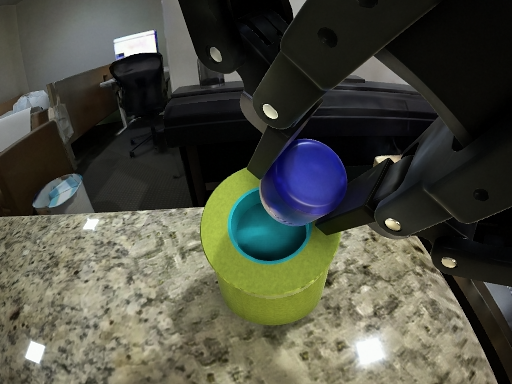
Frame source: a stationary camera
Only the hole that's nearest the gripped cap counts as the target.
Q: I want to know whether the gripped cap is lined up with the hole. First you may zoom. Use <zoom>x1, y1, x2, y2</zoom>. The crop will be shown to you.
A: <zoom>200, 100, 400, 300</zoom>
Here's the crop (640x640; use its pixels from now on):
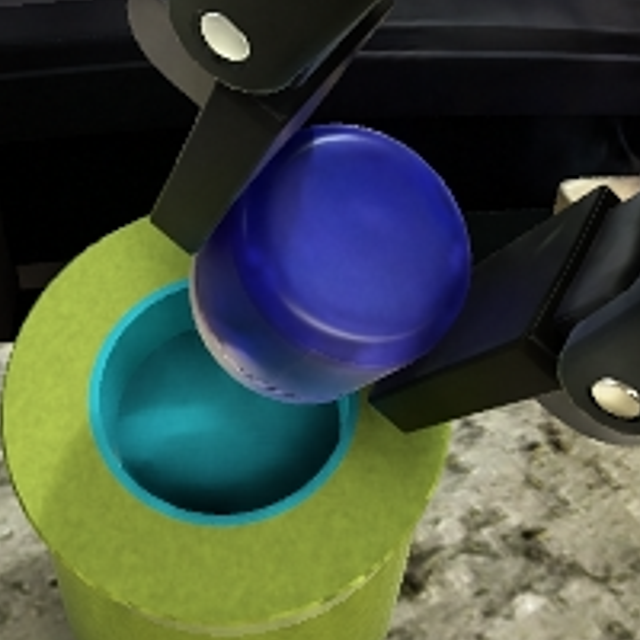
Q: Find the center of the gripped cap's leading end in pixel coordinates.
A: (298, 293)
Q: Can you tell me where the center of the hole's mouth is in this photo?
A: (223, 391)
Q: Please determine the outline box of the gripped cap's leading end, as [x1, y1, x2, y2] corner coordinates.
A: [188, 190, 398, 404]
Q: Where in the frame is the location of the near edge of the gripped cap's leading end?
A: (295, 404)
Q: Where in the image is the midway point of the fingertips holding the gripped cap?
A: (318, 270)
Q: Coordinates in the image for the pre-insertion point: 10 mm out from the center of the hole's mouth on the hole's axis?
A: (219, 363)
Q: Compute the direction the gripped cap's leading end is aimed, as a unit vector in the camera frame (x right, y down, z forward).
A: [-0.20, 0.29, 0.94]
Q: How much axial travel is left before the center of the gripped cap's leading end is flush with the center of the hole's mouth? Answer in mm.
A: 8.0 mm
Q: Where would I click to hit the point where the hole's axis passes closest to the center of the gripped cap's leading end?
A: (220, 369)
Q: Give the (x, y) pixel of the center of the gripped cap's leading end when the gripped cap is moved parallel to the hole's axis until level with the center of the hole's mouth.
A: (296, 319)
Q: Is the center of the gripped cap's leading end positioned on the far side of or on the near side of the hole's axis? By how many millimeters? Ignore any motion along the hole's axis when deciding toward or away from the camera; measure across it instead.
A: far side, 11.1 mm
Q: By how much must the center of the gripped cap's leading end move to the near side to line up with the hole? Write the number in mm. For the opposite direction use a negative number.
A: 11.1
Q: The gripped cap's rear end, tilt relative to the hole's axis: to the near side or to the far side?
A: near side
